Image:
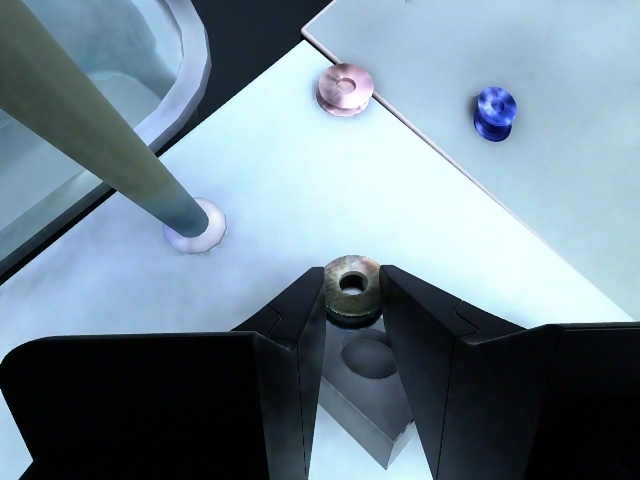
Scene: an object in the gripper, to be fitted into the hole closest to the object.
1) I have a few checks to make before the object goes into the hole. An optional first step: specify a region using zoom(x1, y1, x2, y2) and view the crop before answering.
zoom(240, 240, 450, 450)
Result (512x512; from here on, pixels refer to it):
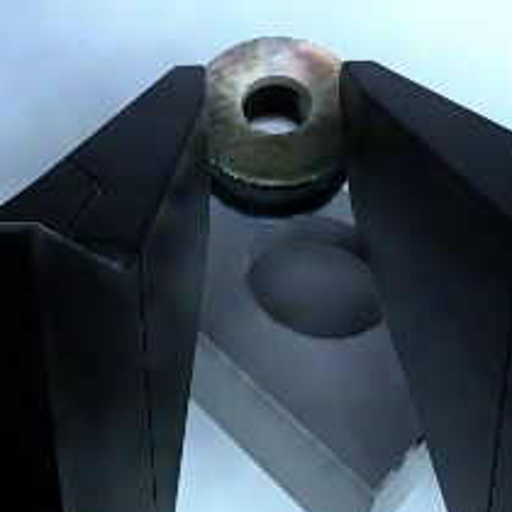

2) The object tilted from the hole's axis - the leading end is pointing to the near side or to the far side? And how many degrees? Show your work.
Leading end at (271, 149)
10 mm back along its center line: (270, 111)
If it were straight, that would be at (278, 94)
The difference has a component of 15.0 px to the near side
At about 4.86 px/mm, that's 15.0 / 4.86 = 3.1 mm
Its rear end leans asin(3.1 / 10) = 18° that way, so its leading end points to the far side
So: 18 degrees to the far side

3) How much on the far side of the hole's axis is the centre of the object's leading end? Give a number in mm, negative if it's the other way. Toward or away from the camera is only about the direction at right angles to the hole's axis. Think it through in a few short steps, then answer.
Leading end at (271, 149), hole at (319, 272)
Gap along the axis ≈ 27.6 mm
Pushed straight in, it lands at (256, 278)
Its miss has a component of 18.5 px to the near side
Scale that way ≈ 5.06 px/mm
Offset = 18.5 / 5.06 = 3.7 mm
So: -3.7

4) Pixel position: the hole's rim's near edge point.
(312, 338)

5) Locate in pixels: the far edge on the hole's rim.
(326, 215)

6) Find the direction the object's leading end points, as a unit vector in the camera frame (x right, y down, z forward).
[0.09, 0.64, 0.77]

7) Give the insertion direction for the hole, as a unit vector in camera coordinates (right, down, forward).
[-0.04, 0.83, 0.55]

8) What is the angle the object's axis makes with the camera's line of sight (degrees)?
30

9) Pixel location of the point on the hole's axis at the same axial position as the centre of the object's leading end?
(342, 144)
